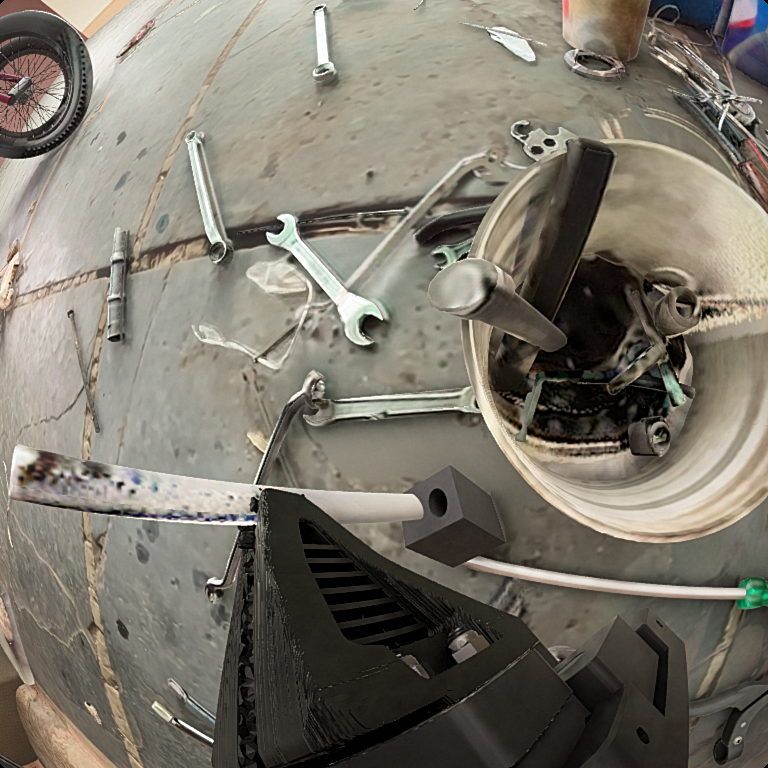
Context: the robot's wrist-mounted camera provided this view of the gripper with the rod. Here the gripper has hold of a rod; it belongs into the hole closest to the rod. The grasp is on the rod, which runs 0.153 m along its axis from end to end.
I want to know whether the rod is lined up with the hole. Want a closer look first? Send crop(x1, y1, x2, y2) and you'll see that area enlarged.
crop(320, 420, 490, 590)
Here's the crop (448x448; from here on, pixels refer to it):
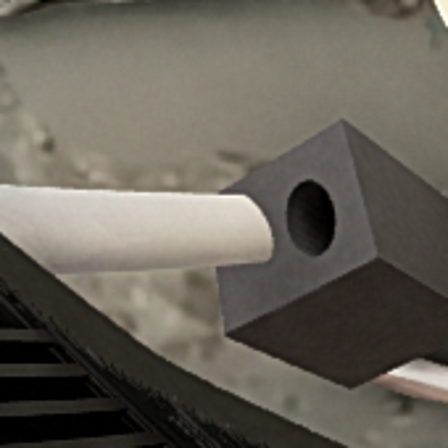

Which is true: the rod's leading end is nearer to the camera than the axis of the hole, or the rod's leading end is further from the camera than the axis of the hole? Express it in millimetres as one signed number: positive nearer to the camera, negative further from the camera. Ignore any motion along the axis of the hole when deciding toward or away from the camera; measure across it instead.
2.5

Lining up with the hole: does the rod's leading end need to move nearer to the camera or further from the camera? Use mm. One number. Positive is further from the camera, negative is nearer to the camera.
2.5

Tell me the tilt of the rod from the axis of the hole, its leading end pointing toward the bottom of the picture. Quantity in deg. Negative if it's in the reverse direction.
-16

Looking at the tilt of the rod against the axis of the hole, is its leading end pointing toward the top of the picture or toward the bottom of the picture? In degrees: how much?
16° up

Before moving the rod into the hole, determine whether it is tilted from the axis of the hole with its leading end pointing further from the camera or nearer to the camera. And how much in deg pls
17° further
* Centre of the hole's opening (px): x=310, y=217
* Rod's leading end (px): x=254, y=228
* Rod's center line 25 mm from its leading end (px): x=167, y=230
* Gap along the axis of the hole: 13.8 mm
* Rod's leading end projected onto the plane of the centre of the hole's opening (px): x=299, y=254
